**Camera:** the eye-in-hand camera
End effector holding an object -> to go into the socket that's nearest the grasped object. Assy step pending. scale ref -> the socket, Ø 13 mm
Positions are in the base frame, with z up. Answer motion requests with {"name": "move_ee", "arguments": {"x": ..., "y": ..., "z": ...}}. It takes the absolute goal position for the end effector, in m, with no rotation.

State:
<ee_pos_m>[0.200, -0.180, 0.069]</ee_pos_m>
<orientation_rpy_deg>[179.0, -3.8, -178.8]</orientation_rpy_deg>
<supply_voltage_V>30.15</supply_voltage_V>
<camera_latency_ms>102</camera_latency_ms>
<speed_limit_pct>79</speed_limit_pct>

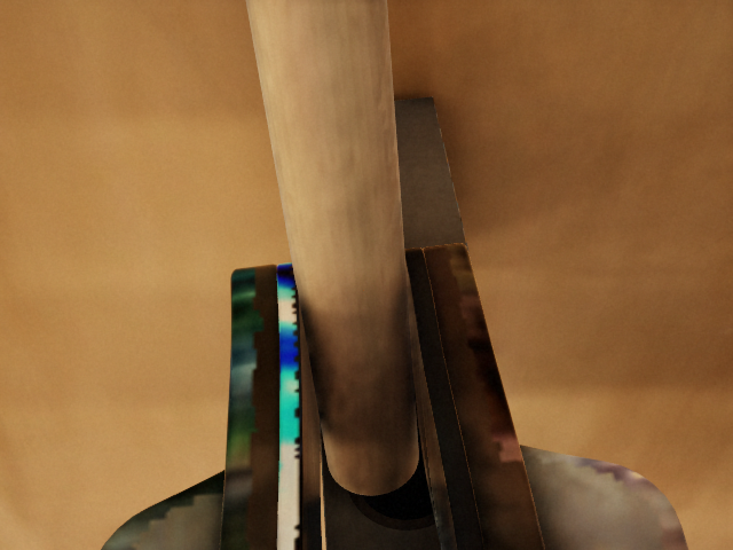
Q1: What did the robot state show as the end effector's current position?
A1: [0.200, -0.180, 0.069]

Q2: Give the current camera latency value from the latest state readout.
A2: 102 ms
